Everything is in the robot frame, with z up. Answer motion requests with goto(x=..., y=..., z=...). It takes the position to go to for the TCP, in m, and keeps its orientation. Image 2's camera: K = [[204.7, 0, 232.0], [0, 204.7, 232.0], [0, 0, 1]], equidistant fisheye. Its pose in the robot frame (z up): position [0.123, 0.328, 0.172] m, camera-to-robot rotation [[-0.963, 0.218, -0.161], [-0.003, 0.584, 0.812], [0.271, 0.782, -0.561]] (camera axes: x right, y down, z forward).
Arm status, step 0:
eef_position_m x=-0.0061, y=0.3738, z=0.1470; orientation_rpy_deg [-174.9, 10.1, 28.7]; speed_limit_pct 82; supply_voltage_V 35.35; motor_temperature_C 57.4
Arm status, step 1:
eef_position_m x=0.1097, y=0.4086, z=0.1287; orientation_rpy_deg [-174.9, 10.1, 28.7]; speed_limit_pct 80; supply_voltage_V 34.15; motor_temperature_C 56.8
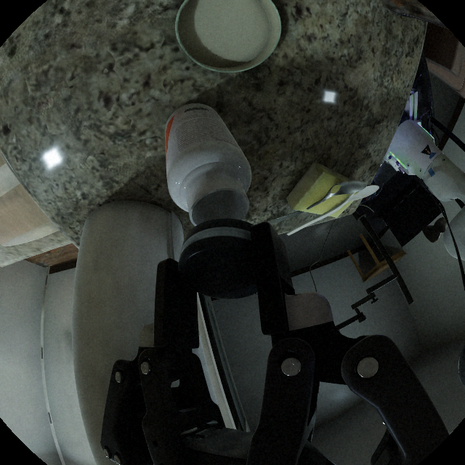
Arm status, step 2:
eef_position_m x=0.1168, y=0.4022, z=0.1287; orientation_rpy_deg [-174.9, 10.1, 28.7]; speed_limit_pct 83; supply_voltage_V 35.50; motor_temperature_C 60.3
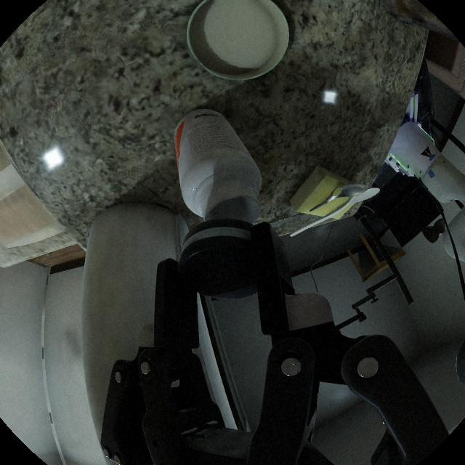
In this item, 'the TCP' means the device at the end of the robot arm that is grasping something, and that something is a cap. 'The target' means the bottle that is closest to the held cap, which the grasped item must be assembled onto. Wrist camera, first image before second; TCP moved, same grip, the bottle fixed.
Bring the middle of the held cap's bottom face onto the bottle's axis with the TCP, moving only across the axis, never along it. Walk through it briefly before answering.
Now at x=0.1168, y=0.4022, z=0.1287
Move by x=-0.0095, y=0.0044, z=0.0000
x: 0.1168 - 0.0095 = 0.1073
y: 0.4022 + 0.0044 = 0.4066
z: 0.1287 + 0.0000 = 0.1287
=> goto(x=0.1073, y=0.4066, z=0.1287)
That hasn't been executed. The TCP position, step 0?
x=-0.0061, y=0.3738, z=0.1470
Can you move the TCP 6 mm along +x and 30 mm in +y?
goto(x=0.1228, y=0.4322, z=0.1287)
